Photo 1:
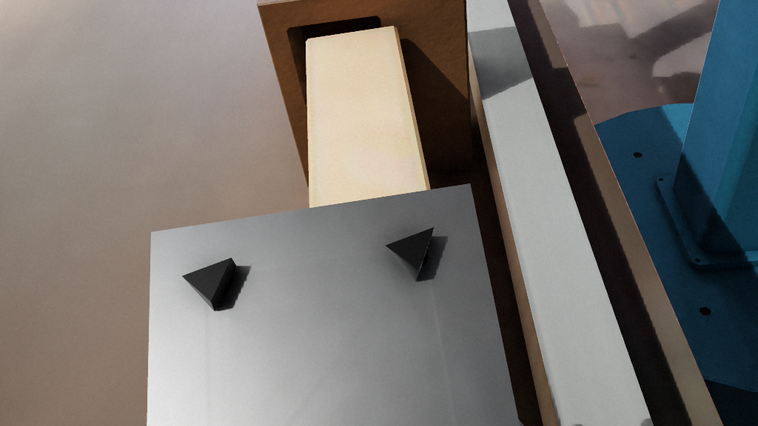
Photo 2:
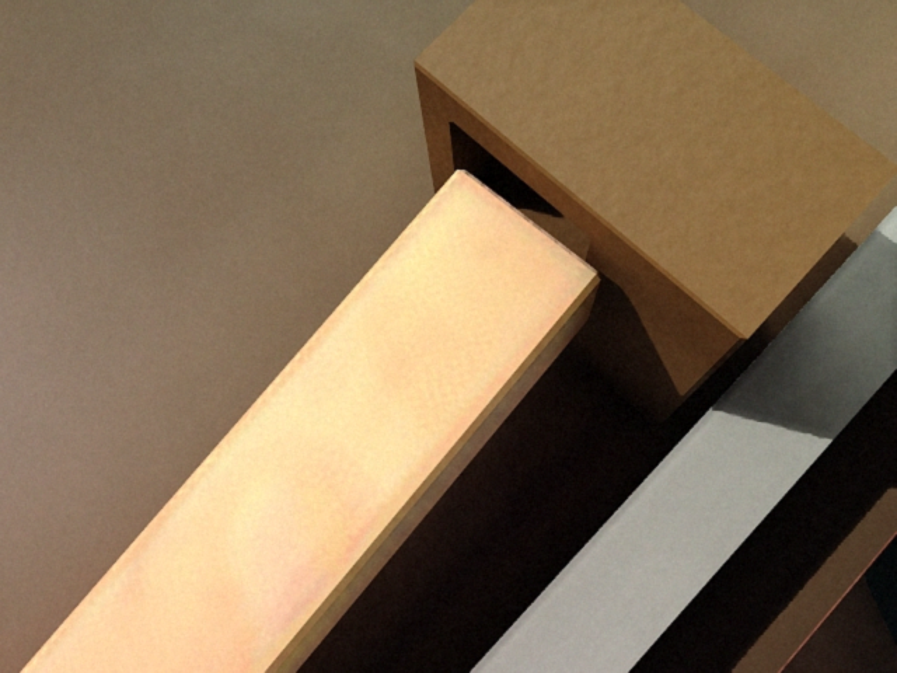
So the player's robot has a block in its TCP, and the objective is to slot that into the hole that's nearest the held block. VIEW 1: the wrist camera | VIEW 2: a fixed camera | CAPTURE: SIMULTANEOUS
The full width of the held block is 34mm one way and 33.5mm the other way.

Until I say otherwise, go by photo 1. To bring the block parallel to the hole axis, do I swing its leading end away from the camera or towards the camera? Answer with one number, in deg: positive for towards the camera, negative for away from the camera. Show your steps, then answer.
If it were straight, the block would be seen about 32° from end-on
It's seen about 34° from end-on
Its tail end leans 34 - 32 = 2° away from the camera, so its leading end points towards the camera
Answer: -2
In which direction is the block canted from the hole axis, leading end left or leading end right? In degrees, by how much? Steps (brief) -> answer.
Leading end at (357, 70)
50 mm back along its center line: (367, 157)
If it were straight, that would be at (358, 153)
The difference has a component of 9.5 px right
At about 3.07 px/mm, that's 9.5 / 3.07 = 3.1 mm
Its tail end leans asin(3.1 / 50) = 4° that way, so its leading end points left
Answer: 4° left
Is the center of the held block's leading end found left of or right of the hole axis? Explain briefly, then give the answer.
Leading end at (357, 70), hole at (340, 63)
Gap along the axis ≈ 2.8 mm
Pushed straight in, it lands at (357, 66)
Its miss has a component of 16.5 px right
Scale that way ≈ 2.62 px/mm
Offset = 16.5 / 2.62 = 6.3 mm
Answer: right
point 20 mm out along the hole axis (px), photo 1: (340, 93)
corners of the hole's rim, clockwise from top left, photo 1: (285, 27), (379, 15), (391, 96), (305, 106)
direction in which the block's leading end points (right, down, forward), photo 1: [-0.09, -0.72, 0.69]
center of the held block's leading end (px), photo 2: (529, 246)
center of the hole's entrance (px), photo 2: (516, 213)
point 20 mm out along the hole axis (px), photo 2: (446, 284)
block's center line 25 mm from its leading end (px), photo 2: (447, 342)
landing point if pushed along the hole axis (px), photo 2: (538, 236)
